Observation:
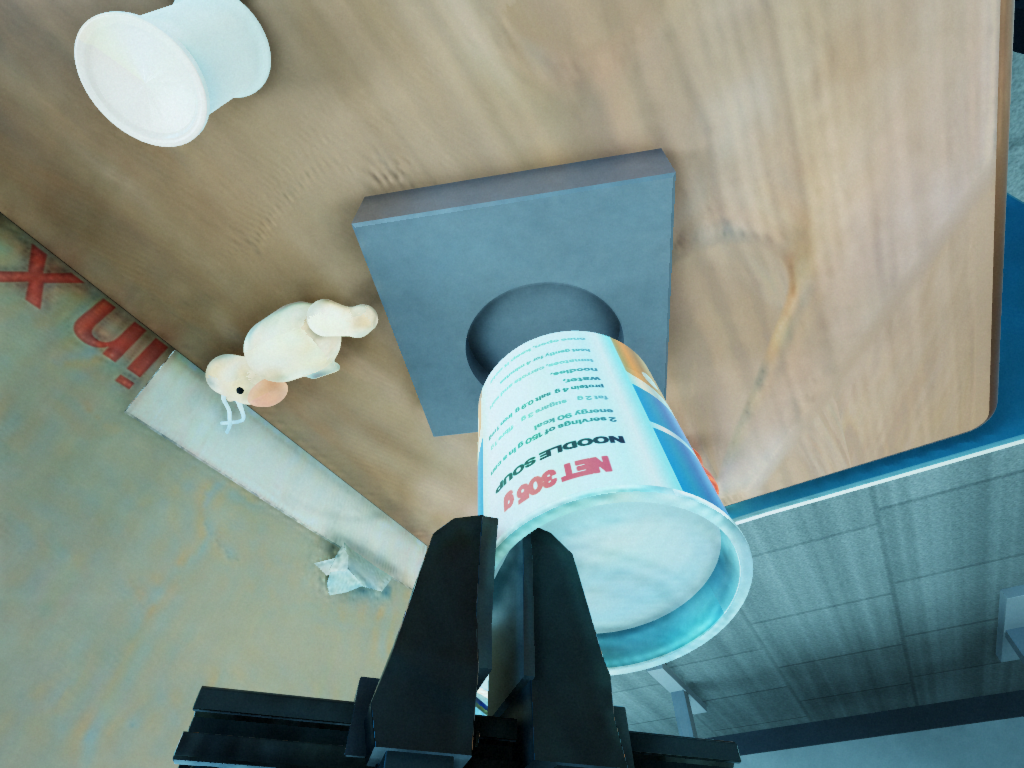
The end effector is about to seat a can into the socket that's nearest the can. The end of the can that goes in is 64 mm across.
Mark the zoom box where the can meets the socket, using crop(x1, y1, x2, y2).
crop(320, 120, 880, 680)
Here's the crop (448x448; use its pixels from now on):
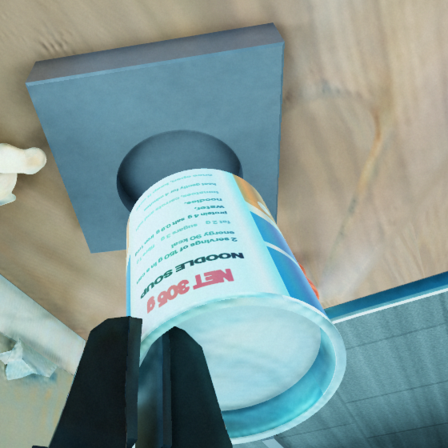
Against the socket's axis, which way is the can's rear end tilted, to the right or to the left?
Right
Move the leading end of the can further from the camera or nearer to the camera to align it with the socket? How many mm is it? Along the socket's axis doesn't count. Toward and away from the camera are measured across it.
0.4 mm further
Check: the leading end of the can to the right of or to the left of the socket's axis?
Right
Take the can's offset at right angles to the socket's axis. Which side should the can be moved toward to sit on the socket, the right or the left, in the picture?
left
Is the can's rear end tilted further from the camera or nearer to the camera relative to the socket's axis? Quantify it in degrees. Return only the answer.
11° nearer
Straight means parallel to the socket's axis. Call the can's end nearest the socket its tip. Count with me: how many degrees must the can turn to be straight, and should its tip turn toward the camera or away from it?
11 degrees, toward the camera.
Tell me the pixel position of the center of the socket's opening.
(179, 184)
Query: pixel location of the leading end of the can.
(197, 232)
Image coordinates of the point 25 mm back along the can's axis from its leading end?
(206, 267)
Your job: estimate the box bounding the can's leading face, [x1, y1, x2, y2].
[126, 168, 268, 287]
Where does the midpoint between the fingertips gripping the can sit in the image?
(138, 338)
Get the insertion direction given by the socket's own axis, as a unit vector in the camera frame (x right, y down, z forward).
[0.00, -0.67, 0.74]
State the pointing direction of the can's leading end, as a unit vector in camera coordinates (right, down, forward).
[-0.05, -0.51, 0.86]
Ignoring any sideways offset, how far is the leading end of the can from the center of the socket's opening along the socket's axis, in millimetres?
36.2 mm
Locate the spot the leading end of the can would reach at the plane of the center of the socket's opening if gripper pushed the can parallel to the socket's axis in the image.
(192, 182)
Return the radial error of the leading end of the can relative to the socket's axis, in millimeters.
6.5
